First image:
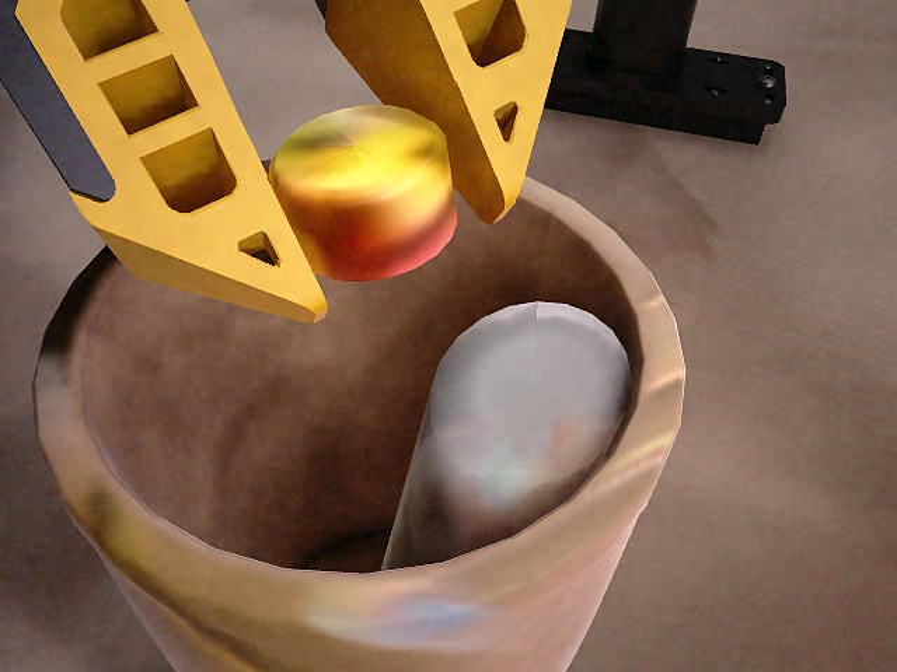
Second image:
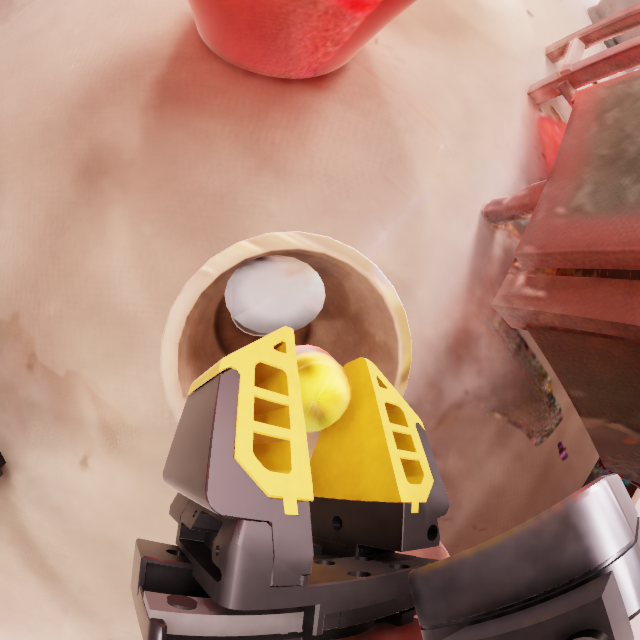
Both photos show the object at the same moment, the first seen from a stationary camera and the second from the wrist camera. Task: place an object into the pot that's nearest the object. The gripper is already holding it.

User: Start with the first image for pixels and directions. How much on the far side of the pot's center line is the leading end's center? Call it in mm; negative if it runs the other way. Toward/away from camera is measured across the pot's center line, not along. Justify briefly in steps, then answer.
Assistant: The first image: leading end at (373, 226), pot at (367, 318)
The second image: leading end at (302, 380), pot at (295, 368)
Let g be the gap along the axis, d the offset away from the first image's camera, and s the offset to the right in the first image
s ≈ 2.1 mm
In the first image it looks 17.0 mm out along the axis: 0.71 g + 0.71 d - 0.01 s = 17.0
In the second image it looks -0.9 mm across the axis (right is positive): -1.0 d - 0.08 s = -0.9
Solving: g = 23.2 mm, d = 0.7 mm
=> 0.7
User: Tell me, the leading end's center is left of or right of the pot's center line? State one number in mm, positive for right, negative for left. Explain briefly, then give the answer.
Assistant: Leading end at (373, 226), pot at (367, 318)
Gap along the axis ≈ 23.3 mm
Pushed straight in, it lands at (377, 315)
Its miss has a component of 10.4 px right
Scale that way ≈ 4.91 px/mm
Offset = 10.4 / 4.91 = 2.1 mm
=> 2.1
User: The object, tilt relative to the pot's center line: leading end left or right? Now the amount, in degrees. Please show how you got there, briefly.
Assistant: Leading end at (373, 226)
10 mm back along its center line: (363, 180)
If it were straight, that would be at (371, 180)
The difference has a component of 8.5 px left
At about 5.75 px/mm, that's 8.5 / 5.75 = 1.5 mm
Its rear end leans asin(1.5 / 10) = 9° that way, so its leading end points right
=> 9° right
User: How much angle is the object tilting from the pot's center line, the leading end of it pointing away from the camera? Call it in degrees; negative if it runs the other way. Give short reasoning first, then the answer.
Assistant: If it were straight, the object would be seen about 52° from end-on
It's seen about 54° from end-on
Its rear end leans 54 - 52 = 2° away from the camera, so its leading end points towards the camera
=> -2
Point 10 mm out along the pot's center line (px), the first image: (365, 282)
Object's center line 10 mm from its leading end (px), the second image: (309, 391)
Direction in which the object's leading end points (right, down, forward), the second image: [-0.32, -0.25, 0.91]
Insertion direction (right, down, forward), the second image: [-0.27, -0.12, 0.96]
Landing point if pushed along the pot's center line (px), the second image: (291, 366)
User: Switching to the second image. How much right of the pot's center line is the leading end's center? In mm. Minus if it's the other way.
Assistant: -1.9
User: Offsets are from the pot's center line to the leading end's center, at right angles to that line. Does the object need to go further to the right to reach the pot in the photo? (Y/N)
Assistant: Y
